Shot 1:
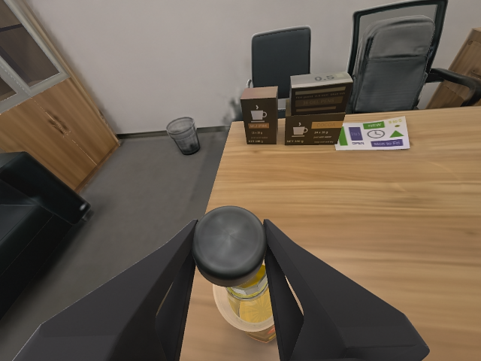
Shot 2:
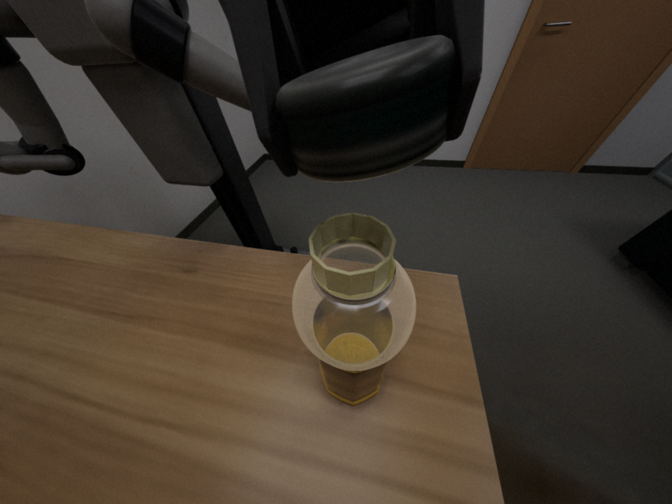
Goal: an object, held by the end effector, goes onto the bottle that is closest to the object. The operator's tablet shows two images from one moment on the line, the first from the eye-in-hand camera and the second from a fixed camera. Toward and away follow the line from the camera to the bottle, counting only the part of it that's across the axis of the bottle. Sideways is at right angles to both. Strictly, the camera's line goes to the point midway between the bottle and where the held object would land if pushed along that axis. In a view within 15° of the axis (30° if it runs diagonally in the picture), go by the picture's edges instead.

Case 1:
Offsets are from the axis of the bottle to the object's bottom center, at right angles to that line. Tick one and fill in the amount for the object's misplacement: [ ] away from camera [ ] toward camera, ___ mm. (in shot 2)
Away from camera, 3.0 mm
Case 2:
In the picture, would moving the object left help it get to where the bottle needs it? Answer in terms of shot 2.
Yes
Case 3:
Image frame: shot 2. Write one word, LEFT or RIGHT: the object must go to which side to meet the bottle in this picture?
LEFT
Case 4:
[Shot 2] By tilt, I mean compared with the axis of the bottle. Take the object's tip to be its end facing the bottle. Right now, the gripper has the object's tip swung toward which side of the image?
Right
